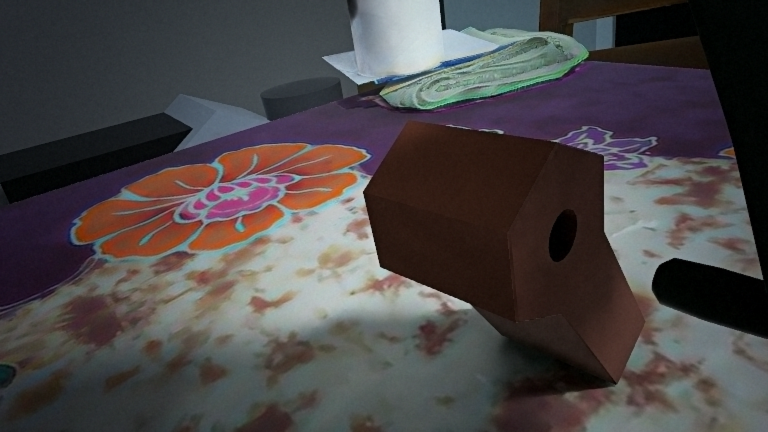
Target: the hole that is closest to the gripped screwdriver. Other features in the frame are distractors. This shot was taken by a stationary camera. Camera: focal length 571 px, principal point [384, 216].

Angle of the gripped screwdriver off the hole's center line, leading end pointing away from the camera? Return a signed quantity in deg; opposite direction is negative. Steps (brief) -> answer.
Leading end at [657, 278]
10 mm back along its center line: [713, 294]
If it were straight, that would be at [713, 294]
The difference has a component of 0.3 px away from the camera
At about 1.35 px/mm, that's 0.3 / 1.35 = 0.2 mm
Its back end leans asin(0.2 / 10) = 1° that way, so its leading end points toward the camera
=> -1
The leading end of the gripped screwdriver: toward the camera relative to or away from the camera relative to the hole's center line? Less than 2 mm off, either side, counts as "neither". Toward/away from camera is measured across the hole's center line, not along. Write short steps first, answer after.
Leading end at [657, 278], hole at [563, 235]
Gap along the axis ≈ 25.2 mm
Pushed straight in, it lands at [543, 245]
Its miss has a component of 16.0 px toward the camera
Scale that way ≈ 2.0 px/mm
Offset = 16.0 / 2.0 = 8.0 mm
=> Toward
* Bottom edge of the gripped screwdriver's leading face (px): [651, 299]
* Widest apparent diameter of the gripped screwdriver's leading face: 44 px
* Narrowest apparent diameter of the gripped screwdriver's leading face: 13 px
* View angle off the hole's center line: 64°
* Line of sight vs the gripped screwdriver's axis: 75°
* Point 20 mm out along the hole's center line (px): [648, 258]
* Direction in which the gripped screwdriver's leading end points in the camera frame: [-0.71, -0.23, 0.66]
